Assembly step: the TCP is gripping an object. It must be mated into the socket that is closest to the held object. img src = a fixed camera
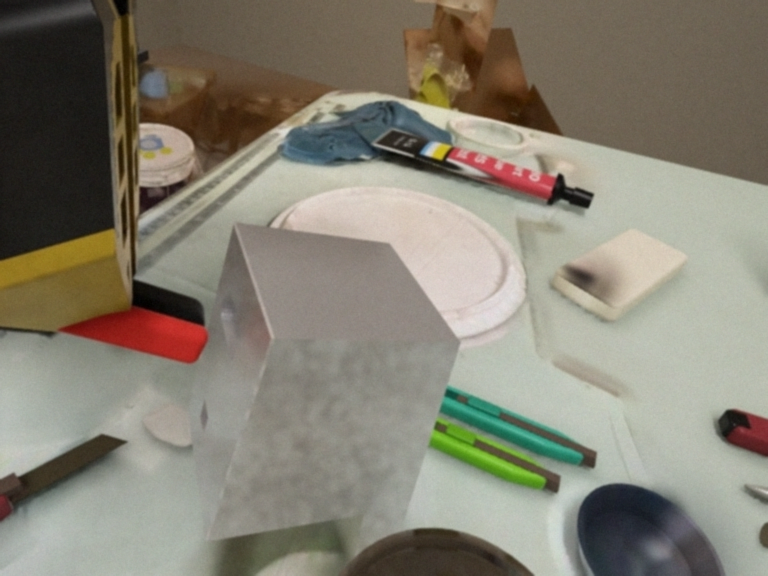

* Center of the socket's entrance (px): (229, 322)
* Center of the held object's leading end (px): (202, 332)
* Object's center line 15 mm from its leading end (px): (142, 315)
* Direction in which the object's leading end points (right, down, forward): [0.80, 0.32, 0.50]
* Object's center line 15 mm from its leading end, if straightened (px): (138, 330)
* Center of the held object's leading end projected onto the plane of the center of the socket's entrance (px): (228, 333)
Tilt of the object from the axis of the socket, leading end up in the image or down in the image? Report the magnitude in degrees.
Down, 14.7 degrees
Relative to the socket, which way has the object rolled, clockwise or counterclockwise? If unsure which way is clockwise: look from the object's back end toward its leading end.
Counterclockwise
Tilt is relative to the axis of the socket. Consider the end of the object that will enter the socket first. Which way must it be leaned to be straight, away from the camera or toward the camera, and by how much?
Toward the camera, 2.3°
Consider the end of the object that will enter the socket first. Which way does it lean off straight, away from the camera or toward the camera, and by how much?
Away from the camera, 2.3°
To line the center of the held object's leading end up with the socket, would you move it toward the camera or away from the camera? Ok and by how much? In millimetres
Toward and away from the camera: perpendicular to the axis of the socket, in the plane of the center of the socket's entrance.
Toward, 0.4 mm
